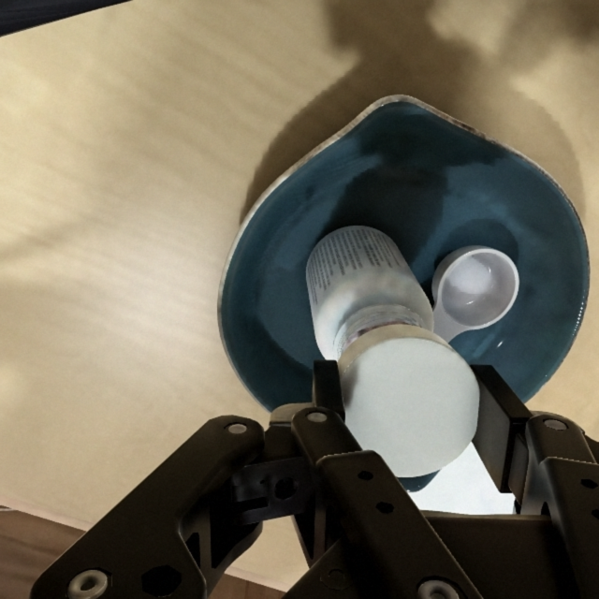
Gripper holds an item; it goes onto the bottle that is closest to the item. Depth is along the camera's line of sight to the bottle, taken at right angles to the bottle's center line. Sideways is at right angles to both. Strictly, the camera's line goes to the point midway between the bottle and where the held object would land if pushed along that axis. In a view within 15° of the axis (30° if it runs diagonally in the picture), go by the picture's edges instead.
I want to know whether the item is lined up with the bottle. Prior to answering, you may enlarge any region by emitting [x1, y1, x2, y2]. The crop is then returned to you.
[260, 210, 580, 530]
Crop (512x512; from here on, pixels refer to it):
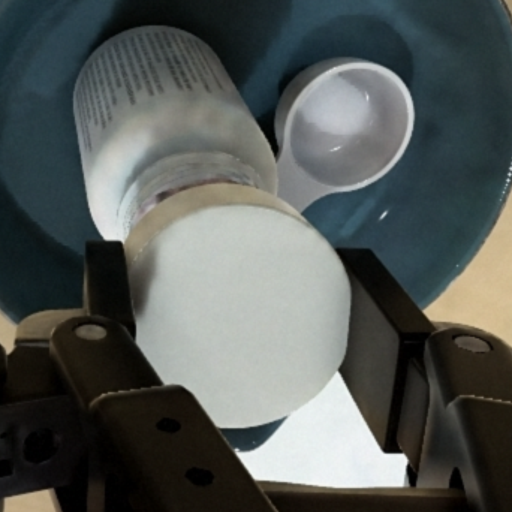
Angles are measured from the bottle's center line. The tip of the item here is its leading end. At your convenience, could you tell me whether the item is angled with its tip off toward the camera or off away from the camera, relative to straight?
Away
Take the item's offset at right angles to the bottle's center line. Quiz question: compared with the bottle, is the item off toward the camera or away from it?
Toward it
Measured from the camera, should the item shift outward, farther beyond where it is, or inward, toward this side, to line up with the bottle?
Outward
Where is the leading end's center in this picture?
[220, 289]
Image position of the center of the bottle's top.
[204, 245]
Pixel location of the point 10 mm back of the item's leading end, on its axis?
[229, 306]
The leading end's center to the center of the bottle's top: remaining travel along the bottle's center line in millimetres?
28 mm
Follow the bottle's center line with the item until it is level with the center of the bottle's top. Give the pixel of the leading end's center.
[193, 215]
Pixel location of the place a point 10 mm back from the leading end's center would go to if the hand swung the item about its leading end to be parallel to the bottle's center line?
[231, 320]
